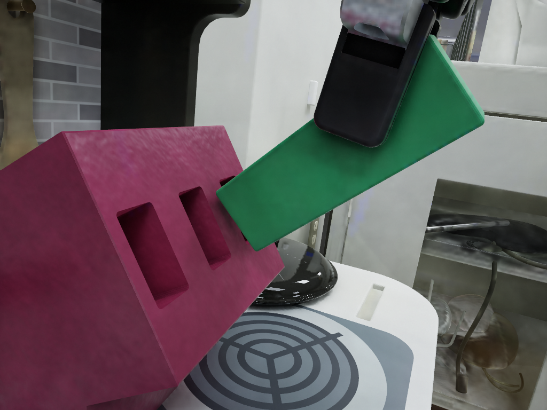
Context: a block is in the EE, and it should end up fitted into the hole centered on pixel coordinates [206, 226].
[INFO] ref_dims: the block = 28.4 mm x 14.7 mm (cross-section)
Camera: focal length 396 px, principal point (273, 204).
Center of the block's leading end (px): (243, 216)
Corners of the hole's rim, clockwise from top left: (177, 193), (200, 185), (232, 256), (212, 271)
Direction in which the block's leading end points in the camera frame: [-0.70, 0.45, 0.56]
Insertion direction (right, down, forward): [-0.86, 0.34, 0.39]
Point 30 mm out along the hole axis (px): (277, 198)
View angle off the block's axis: 52 deg
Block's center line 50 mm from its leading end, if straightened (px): (361, 169)
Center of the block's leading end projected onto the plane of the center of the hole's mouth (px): (230, 221)
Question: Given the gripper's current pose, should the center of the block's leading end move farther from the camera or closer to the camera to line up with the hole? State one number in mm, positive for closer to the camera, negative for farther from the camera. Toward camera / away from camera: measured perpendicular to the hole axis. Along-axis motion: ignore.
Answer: +18.1
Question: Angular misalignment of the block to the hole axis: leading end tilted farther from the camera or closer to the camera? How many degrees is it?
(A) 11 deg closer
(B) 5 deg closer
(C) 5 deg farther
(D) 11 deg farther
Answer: D
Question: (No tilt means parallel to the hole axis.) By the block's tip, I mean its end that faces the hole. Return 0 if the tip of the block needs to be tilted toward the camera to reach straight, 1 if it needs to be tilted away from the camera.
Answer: 0
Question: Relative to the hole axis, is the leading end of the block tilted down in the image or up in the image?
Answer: Down
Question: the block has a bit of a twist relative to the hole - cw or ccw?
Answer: ccw
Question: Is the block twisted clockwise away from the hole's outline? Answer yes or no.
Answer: No
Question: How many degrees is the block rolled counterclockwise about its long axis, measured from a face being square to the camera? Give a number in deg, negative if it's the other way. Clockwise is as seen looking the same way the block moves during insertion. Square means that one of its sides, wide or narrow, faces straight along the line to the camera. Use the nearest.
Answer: +2
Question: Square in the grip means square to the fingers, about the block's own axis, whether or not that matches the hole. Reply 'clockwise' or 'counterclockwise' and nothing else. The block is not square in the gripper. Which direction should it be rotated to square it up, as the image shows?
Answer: clockwise
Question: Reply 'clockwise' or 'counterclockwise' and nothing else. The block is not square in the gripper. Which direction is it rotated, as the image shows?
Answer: counterclockwise
